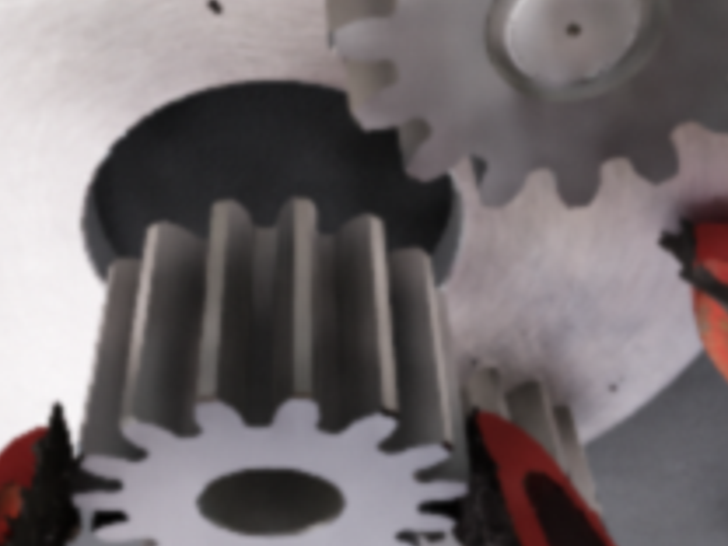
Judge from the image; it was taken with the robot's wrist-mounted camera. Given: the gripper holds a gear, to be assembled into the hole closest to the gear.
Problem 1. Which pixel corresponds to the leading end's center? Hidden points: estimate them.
[275, 311]

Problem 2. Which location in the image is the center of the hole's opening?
[275, 240]

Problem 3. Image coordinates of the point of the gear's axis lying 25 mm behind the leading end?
[271, 501]

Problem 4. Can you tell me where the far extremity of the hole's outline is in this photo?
[273, 365]

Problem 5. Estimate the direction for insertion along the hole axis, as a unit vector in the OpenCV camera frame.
[-0.02, -0.61, 0.79]

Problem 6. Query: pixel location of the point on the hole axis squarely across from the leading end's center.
[274, 310]

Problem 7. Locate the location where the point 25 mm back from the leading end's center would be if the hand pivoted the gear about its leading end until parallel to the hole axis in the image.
[273, 486]

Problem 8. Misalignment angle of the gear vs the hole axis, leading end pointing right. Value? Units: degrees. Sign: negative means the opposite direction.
0

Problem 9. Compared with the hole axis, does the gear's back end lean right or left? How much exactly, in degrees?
0°

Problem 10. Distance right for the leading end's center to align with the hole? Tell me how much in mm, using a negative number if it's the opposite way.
-0.1

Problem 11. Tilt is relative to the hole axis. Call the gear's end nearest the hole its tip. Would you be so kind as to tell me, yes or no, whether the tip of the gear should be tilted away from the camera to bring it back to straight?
Yes

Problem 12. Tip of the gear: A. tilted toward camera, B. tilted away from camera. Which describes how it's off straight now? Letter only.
A

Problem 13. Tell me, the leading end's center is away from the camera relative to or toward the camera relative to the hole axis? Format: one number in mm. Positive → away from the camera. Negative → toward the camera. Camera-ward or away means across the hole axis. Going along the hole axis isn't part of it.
0.2

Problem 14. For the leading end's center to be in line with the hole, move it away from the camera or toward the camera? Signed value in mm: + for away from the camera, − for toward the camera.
-0.2

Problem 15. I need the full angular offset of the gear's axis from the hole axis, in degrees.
7°
